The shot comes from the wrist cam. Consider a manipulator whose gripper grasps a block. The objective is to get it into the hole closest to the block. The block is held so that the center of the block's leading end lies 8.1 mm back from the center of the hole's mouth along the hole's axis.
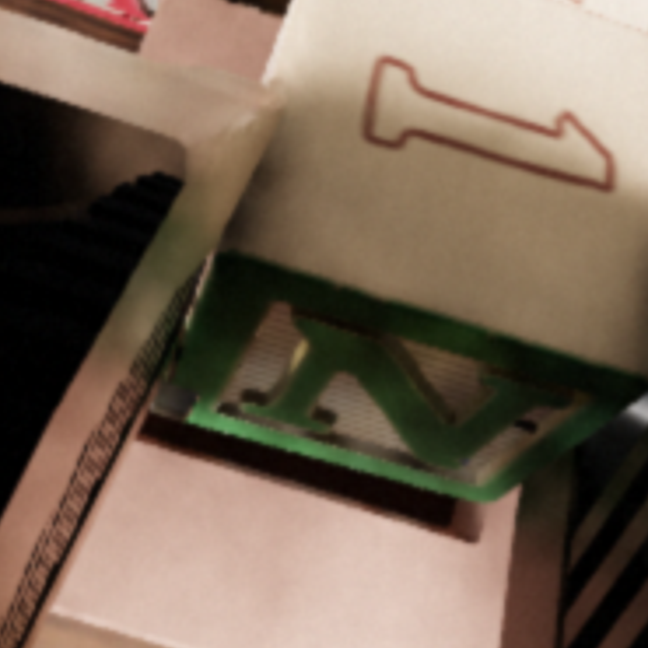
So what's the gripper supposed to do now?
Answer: Swing the block's top 12 degrees left and 17 degrees down in the image, pivoting on its bottom. Roll it 3 degrees clockwise, as seen from its top. Then guide it straight in.
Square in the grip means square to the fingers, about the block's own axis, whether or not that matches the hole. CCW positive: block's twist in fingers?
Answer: +3°
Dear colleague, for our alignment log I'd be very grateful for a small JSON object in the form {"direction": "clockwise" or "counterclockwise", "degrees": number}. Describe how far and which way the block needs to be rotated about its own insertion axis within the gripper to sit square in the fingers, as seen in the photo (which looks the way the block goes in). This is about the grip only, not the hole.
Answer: {"direction": "clockwise", "degrees": 3}
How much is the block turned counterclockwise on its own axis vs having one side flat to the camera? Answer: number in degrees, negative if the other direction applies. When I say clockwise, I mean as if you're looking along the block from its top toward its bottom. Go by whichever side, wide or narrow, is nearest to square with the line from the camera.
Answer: +20
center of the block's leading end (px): [361, 298]
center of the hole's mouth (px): [355, 301]
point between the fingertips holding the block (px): [417, 214]
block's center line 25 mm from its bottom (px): [456, 160]
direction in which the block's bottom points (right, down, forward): [-0.33, 0.57, 0.75]
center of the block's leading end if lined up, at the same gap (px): [362, 291]
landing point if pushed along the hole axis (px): [354, 307]
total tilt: 21 degrees
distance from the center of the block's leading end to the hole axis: 1 mm
